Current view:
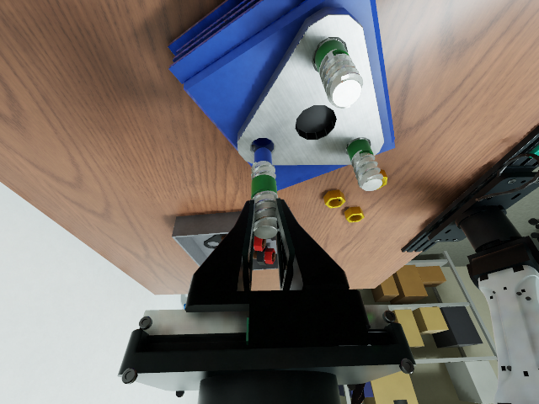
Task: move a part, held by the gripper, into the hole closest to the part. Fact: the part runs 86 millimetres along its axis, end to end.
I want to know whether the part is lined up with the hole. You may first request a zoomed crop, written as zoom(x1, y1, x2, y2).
zoom(220, 110, 320, 210)
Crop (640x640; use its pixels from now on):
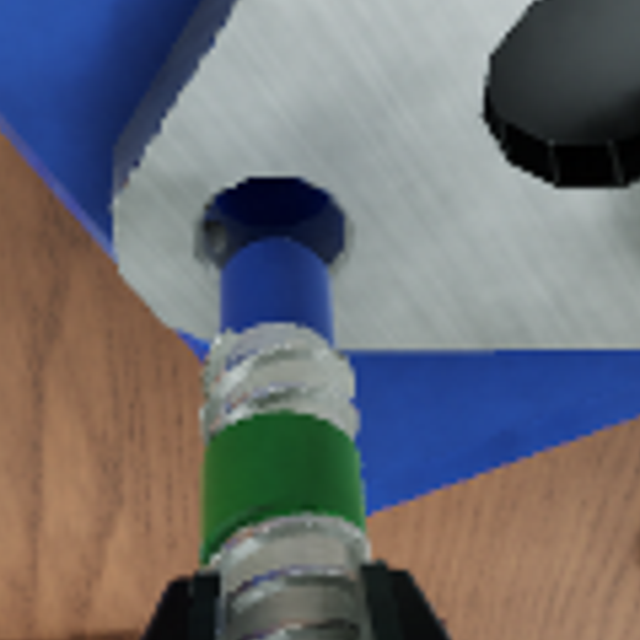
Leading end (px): [274, 274]
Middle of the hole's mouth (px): [273, 240]
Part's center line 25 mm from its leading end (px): [278, 393]
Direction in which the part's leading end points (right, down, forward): [-0.04, -0.76, 0.65]
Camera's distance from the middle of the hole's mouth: 22.4 cm
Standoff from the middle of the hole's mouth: 8 mm
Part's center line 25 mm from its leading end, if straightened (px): [277, 403]
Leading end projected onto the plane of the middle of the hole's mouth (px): [273, 234]
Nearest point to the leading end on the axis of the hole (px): [274, 279]
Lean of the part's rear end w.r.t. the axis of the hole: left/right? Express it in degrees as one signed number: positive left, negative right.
0
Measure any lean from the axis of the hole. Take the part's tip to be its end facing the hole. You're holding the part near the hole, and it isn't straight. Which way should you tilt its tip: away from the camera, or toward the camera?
toward
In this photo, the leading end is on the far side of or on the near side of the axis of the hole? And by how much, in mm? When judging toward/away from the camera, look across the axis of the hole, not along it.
1 mm to the near side
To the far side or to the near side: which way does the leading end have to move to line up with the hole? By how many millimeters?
1 mm to the far side
